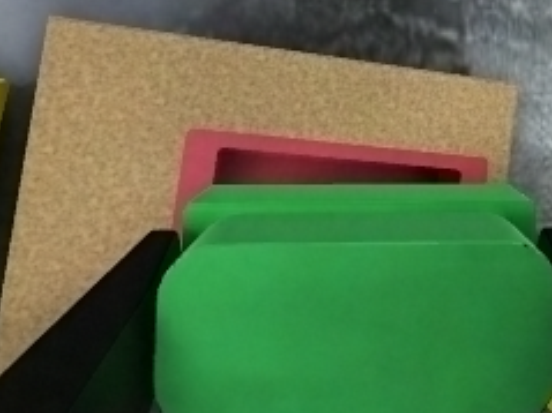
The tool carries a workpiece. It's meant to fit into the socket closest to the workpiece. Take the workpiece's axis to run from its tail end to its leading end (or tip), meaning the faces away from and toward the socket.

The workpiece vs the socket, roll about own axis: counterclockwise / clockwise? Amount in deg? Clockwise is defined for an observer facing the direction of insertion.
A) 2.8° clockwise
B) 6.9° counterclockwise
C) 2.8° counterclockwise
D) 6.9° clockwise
B

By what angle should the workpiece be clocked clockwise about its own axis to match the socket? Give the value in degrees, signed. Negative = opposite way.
6.9

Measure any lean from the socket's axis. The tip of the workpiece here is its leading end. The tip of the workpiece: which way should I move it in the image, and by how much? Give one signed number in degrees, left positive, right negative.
12.1°

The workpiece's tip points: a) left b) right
b

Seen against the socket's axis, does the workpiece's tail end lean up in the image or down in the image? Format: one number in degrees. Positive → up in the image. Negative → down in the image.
1.0
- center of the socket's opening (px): (338, 222)
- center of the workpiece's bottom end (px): (362, 259)
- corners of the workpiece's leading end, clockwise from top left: (208, 184), (512, 183), (510, 332), (203, 340)
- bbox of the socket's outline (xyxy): [197, 147, 462, 290]
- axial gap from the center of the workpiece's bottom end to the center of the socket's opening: 32.1 mm
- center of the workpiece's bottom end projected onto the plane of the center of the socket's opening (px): (335, 222)
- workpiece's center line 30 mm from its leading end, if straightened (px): (403, 316)
